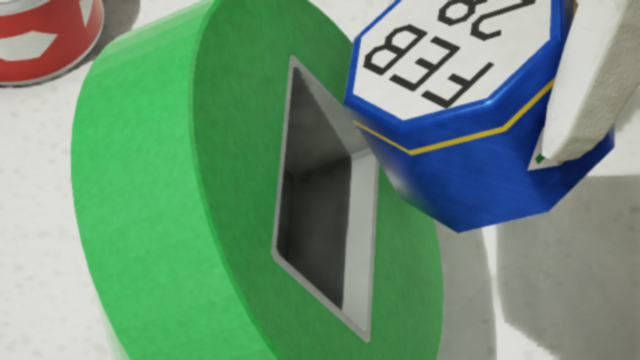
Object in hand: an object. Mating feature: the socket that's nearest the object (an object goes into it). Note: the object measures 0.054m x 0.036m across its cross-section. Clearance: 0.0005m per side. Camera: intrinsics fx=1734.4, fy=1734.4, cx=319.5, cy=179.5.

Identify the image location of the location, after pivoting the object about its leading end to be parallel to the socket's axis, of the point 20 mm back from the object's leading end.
(449, 94)
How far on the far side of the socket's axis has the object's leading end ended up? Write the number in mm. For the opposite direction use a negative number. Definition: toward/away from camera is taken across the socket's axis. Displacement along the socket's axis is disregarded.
17.1
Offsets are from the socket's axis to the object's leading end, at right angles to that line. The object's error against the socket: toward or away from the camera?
Away
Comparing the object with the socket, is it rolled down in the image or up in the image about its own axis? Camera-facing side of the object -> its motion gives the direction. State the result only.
Up
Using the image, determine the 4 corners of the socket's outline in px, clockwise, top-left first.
(293, 63), (376, 149), (366, 333), (275, 251)
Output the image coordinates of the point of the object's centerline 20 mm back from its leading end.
(453, 100)
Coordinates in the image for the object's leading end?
(377, 120)
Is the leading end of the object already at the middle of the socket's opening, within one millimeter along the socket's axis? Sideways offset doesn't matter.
No
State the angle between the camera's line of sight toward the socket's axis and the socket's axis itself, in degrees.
62
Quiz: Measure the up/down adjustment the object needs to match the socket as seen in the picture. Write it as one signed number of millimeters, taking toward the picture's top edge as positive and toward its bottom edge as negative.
-13.2 mm
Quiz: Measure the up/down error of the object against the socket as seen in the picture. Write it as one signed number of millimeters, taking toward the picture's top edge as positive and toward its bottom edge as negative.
+13.2 mm
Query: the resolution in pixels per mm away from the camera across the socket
2.0
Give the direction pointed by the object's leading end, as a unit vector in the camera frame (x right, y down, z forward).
[-0.89, 0.23, 0.38]
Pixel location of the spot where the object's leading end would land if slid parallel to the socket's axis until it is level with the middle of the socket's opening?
(341, 134)
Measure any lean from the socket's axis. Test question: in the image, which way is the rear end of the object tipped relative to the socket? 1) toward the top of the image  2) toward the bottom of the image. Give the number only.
2
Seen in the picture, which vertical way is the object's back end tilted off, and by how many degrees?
Down, 5°
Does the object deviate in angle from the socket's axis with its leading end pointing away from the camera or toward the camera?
Toward
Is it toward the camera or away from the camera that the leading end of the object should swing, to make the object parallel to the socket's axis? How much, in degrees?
5 degrees away
